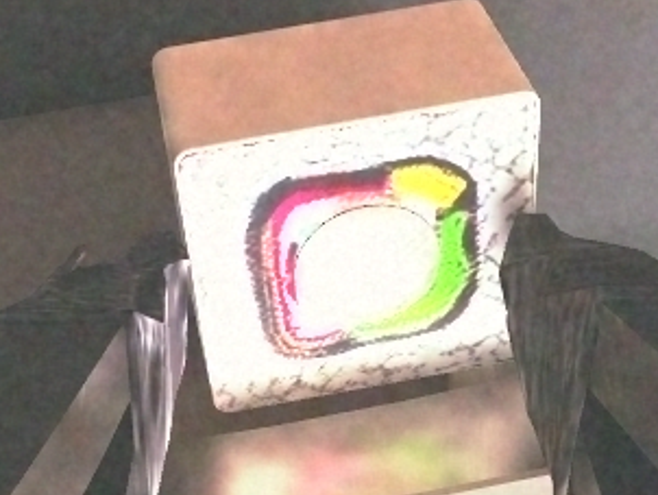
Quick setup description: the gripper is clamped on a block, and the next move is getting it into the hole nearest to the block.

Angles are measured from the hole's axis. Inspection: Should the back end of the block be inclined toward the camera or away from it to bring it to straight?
The back end should be inclined 3.6° away from the camera.
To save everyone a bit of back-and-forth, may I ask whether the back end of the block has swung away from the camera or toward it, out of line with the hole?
Toward
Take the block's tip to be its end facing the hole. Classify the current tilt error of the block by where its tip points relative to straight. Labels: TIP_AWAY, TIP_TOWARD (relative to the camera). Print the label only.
TIP_AWAY
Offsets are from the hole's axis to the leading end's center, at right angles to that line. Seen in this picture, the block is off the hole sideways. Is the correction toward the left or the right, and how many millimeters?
Toward the left, 5 mm
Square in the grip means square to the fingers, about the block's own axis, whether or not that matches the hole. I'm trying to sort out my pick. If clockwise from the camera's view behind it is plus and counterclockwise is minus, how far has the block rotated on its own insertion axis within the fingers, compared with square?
-9.5°
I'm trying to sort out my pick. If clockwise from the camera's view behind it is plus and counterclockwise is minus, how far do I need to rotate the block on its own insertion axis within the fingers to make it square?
9.5°
